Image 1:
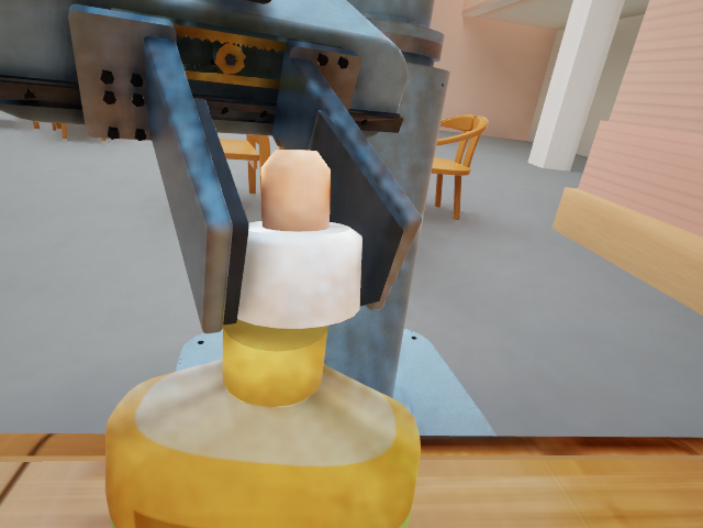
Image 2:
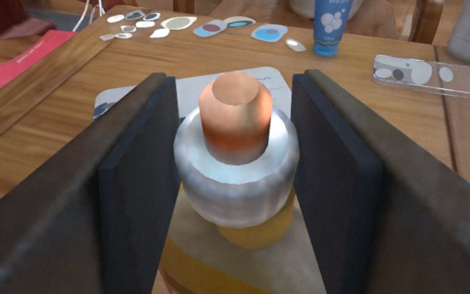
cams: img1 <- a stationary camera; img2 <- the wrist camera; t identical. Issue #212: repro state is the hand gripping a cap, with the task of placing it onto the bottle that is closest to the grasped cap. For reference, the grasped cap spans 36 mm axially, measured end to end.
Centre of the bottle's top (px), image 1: (276, 320)
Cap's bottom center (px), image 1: (295, 304)
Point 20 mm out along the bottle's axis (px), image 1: (281, 243)
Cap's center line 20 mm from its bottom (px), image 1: (296, 222)
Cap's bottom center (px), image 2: (237, 176)
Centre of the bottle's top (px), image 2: (253, 184)
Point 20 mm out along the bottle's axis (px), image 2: (254, 134)
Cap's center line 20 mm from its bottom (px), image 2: (236, 135)
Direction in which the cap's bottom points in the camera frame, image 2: [0.02, 0.56, 0.83]
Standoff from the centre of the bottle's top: 4 mm
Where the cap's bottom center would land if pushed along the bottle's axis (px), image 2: (237, 184)
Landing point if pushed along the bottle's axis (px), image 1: (294, 318)

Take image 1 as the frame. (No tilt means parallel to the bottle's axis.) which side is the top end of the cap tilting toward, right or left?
left

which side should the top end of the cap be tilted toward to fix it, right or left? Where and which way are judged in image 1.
right

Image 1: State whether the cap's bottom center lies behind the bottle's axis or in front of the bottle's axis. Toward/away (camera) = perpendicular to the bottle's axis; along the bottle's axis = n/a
Behind

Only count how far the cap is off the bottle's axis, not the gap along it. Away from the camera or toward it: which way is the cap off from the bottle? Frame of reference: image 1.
away

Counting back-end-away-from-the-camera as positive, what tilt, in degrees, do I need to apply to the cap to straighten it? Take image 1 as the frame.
-10 degrees

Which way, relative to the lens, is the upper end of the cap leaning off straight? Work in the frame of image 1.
Away from the lens
